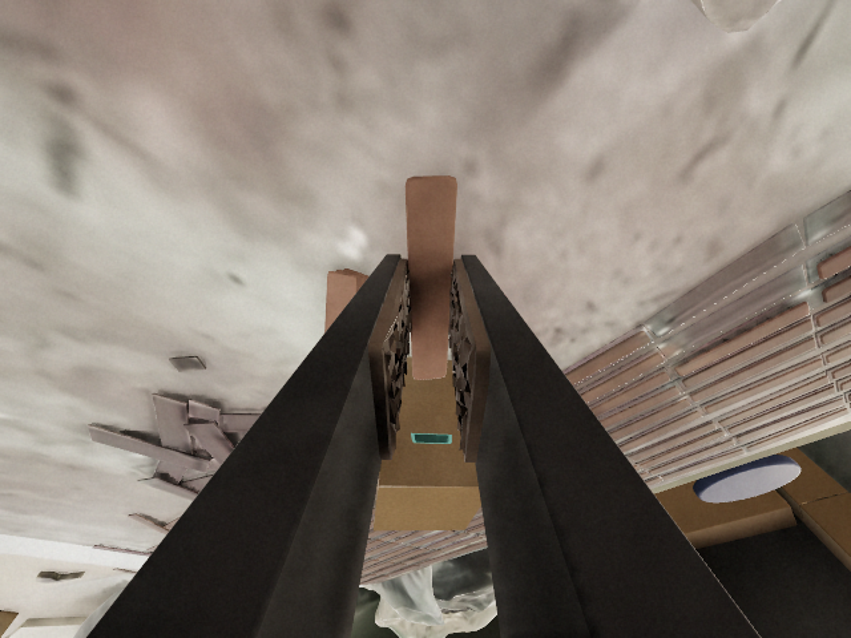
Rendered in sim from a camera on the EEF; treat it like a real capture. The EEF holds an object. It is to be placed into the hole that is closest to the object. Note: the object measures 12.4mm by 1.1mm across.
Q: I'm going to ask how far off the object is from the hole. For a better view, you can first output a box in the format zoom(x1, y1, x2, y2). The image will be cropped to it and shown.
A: zoom(300, 240, 520, 460)
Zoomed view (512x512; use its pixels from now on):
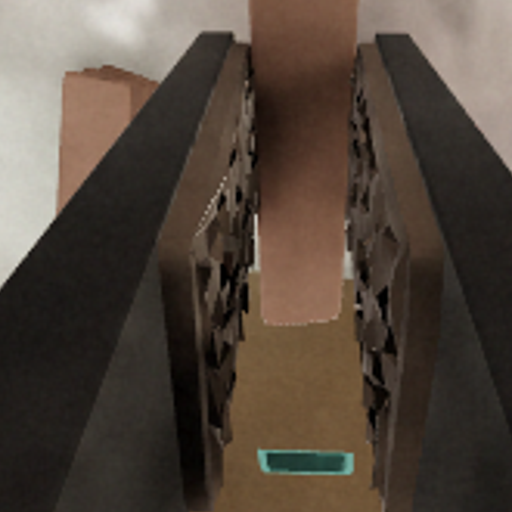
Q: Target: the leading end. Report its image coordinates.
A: [301, 323]
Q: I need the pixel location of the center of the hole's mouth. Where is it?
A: [306, 462]
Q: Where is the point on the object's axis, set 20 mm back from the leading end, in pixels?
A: [302, 220]
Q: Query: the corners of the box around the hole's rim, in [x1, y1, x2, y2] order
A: [265, 451, 346, 473]
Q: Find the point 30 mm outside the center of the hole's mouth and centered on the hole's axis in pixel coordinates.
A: [339, 354]
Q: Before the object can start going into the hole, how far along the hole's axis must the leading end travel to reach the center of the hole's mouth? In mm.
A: 31.7 mm
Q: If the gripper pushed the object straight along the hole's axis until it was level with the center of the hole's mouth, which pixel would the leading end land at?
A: [273, 439]
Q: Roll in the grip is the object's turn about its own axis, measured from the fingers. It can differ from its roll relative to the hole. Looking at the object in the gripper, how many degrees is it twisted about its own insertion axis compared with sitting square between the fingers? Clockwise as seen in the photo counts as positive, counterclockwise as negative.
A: -9°
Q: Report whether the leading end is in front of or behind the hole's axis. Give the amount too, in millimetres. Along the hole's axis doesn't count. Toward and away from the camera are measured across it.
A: Behind, 2.3 mm
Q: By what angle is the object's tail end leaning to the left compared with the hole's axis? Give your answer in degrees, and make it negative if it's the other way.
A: 9
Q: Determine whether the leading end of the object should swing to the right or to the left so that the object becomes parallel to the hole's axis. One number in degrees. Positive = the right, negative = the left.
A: -9
